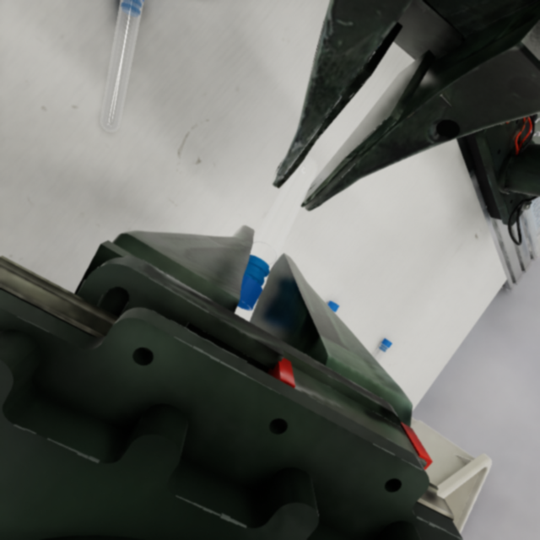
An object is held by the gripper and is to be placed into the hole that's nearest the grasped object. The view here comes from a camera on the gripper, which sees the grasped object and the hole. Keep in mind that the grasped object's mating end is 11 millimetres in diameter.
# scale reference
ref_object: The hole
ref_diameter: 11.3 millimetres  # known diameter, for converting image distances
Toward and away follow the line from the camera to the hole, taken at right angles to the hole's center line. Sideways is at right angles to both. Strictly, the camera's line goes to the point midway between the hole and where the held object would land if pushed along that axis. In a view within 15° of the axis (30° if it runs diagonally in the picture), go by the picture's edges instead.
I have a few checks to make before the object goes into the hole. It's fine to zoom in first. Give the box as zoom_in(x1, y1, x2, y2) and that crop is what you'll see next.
zoom_in(190, 190, 310, 310)
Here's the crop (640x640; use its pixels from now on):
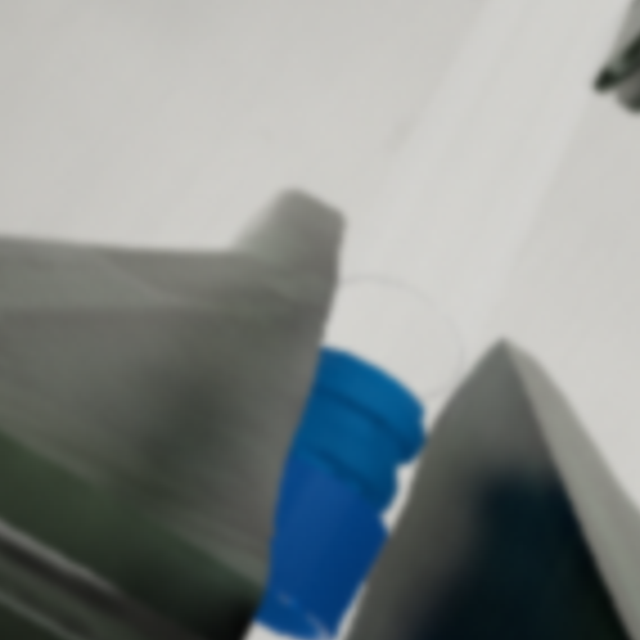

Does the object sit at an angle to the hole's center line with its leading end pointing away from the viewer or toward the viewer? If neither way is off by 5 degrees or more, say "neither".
toward

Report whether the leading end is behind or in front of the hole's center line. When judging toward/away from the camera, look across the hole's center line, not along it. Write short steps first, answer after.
Leading end at (363, 384), hole at (387, 341)
Gap along the axis ≈ 12.1 mm
Pushed straight in, it lands at (420, 274)
Its miss has a component of 74.5 px toward the viewer
Scale that way ≈ 9.7 px/mm
Offset = 74.5 / 9.7 = 7.7 mm
Answer: in front

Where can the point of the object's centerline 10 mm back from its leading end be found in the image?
(294, 510)

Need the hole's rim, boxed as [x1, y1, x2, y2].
[316, 281, 459, 398]

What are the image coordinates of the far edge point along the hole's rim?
(363, 387)

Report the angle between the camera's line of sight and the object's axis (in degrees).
72 degrees

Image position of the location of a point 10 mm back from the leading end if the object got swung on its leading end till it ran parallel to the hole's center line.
(311, 485)
